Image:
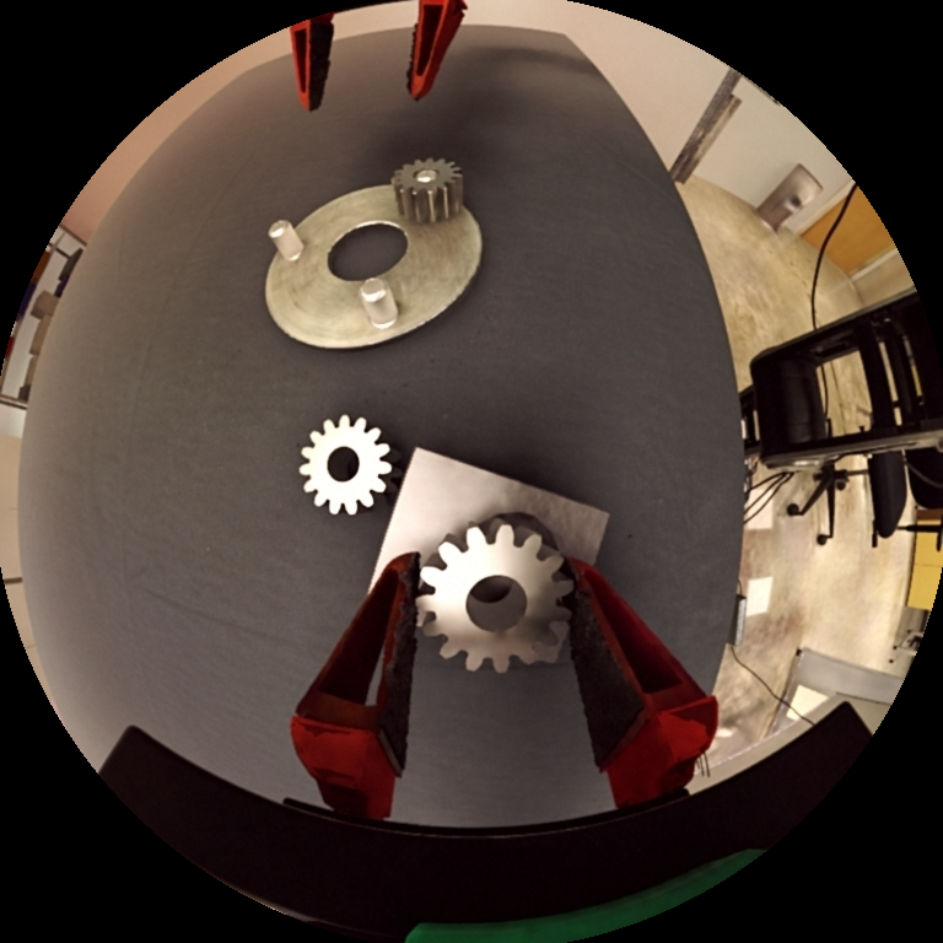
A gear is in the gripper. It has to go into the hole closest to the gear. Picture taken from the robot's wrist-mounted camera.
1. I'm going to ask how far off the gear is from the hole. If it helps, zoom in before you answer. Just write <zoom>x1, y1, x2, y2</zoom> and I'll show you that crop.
<zoom>310, 420, 610, 720</zoom>
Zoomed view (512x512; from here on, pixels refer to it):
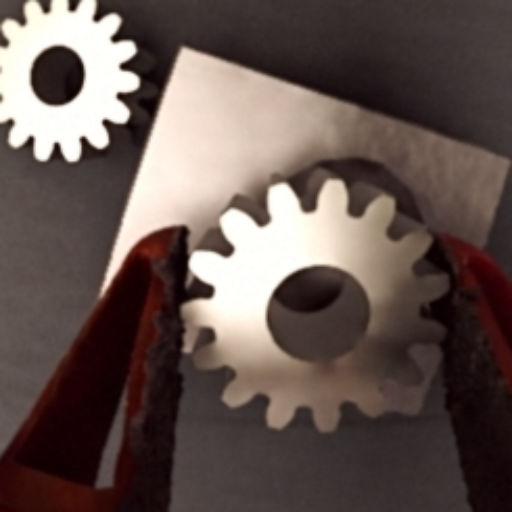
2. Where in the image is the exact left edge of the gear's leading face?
[197, 275]
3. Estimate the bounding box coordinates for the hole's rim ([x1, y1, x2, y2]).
[249, 157, 442, 347]
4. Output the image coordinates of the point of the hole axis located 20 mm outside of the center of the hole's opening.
[362, 278]
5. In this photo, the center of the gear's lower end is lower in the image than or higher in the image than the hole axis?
Lower
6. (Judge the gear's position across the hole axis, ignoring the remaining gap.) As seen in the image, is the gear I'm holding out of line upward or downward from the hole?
downward
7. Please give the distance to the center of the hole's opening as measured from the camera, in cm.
12.5 cm
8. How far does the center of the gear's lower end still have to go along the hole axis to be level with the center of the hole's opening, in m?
Unclear when looking along the axis: about 0.0030 to 0.0160 m. A look from the side would help.
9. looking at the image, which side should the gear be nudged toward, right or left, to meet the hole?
right
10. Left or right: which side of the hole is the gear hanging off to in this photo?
left
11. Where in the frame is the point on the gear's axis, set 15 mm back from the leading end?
[312, 296]
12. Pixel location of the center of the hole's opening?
[347, 255]
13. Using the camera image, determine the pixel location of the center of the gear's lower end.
[306, 276]
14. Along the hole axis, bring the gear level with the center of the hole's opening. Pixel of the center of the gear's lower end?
[302, 261]
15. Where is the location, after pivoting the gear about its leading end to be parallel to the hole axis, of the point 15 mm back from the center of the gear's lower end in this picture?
[312, 297]
